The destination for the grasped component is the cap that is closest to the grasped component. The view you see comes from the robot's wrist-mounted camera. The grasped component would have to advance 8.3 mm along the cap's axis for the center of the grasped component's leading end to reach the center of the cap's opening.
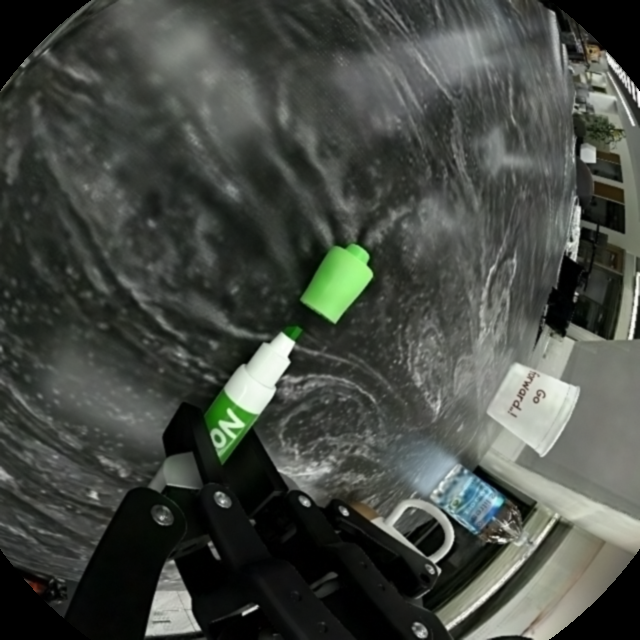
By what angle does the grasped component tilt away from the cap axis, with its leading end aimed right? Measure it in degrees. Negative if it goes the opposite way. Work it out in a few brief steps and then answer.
Leading end at (298, 326)
50 mm back along its center line: (222, 431)
If it were straight, that would be at (226, 432)
The difference has a component of 4.2 px left
At about 2.6 px/mm, that's 4.2 / 2.6 = 1.6 mm
Its back end leans asin(1.6 / 50) = 2° that way, so its leading end points right
=> 2
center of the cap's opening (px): (317, 312)
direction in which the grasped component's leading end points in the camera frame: [0.59, -0.80, 0.06]
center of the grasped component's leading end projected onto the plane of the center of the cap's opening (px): (311, 307)
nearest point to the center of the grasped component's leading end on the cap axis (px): (304, 330)
